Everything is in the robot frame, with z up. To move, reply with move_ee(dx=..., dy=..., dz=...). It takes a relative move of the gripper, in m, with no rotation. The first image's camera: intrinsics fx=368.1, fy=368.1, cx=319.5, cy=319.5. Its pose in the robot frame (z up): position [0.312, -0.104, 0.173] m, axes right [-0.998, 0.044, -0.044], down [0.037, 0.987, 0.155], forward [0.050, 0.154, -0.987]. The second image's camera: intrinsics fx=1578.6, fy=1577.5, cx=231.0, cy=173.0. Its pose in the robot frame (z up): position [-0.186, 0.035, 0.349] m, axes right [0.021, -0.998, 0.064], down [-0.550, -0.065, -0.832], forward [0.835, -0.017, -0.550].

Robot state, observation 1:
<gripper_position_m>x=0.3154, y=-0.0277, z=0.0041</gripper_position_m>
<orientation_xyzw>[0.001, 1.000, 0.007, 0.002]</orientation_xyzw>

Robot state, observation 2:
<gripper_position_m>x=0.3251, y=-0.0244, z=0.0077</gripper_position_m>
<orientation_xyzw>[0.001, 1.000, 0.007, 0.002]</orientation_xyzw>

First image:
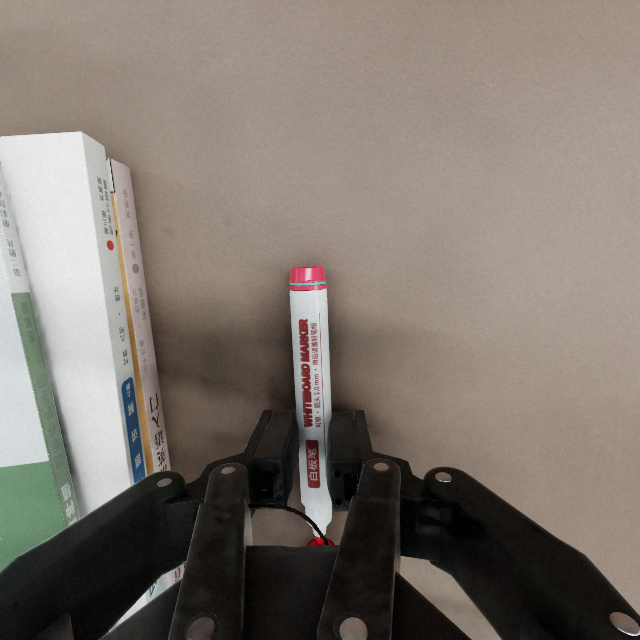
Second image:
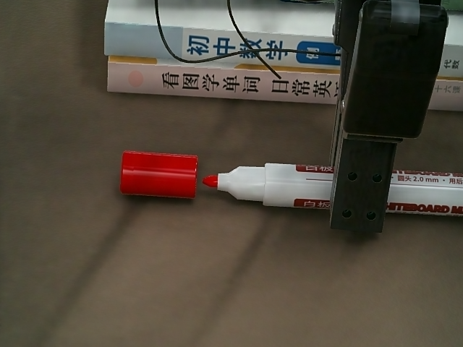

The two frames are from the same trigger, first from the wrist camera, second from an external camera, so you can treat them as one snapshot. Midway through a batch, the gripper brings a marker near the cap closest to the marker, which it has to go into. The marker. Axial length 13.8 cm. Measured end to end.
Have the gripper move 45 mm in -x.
move_ee(dx=-0.0450, dy=0.0000, dz=0.0000)
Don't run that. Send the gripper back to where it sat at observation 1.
move_ee(dx=-0.0097, dy=-0.0033, dz=-0.0036)
